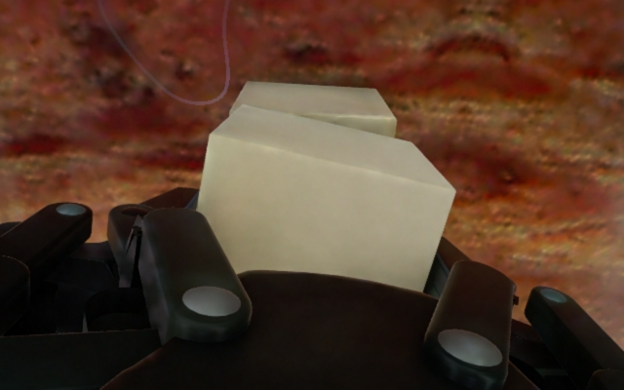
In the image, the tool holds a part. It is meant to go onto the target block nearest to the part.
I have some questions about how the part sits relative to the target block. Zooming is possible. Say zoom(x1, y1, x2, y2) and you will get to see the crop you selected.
zoom(160, 70, 450, 360)
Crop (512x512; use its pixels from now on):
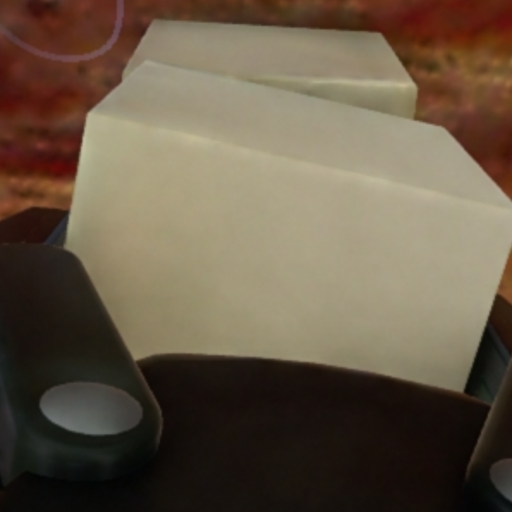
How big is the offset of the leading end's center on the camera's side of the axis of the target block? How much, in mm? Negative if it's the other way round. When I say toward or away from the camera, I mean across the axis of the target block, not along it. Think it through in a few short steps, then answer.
Leading end at (263, 234), target block at (262, 217)
Gap along the axis ≈ 8.4 mm
Pushed straight on, it lands at (263, 218)
Its miss has a component of 1.0 px away from the camera
Scale that way ≈ 4.37 px/mm
Offset = 1.0 / 4.37 = 0.2 mm
=> -0.2
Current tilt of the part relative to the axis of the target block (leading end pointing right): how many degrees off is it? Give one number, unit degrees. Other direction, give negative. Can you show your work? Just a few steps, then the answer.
Leading end at (263, 234)
50 mm back along its center line: (261, 335)
If it were straight, that would be at (264, 360)
The difference has a component of 3.4 px left
At about 6.51 px/mm, that's 3.4 / 6.51 = 0.5 mm
Its back end leans asin(0.5 / 50) = 1° that way, so its leading end points right
=> +1
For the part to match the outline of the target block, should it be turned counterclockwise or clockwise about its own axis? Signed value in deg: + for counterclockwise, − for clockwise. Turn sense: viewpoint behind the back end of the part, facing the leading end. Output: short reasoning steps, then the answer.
Across its leading end, its midline runs from (118, 201) to (405, 266)
Matched to the target block, that would run from (116, 225) to (409, 242)
So it's rolled about 10° clockwise
=> +10
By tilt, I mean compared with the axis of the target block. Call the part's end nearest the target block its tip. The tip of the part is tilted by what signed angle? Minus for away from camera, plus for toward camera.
-5°
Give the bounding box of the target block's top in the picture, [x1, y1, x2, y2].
[120, 67, 420, 350]
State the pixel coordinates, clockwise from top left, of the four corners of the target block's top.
(121, 67), (420, 85), (387, 350), (120, 337)
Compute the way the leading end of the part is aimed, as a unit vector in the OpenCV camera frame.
[0.00, -0.30, 0.96]
